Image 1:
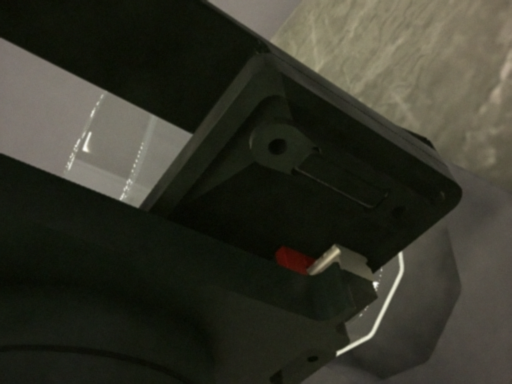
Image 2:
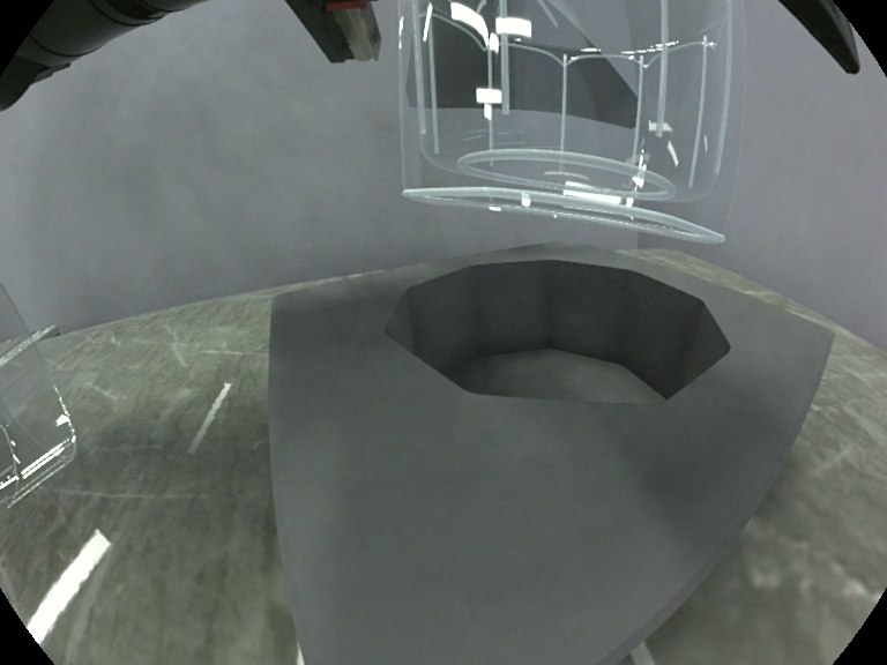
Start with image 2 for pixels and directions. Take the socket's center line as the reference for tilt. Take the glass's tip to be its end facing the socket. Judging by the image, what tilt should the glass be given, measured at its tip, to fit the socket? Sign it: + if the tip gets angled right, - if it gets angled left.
5.8°

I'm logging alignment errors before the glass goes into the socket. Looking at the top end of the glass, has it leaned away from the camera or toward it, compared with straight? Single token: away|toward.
away

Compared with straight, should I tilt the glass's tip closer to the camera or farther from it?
Farther from the camera.
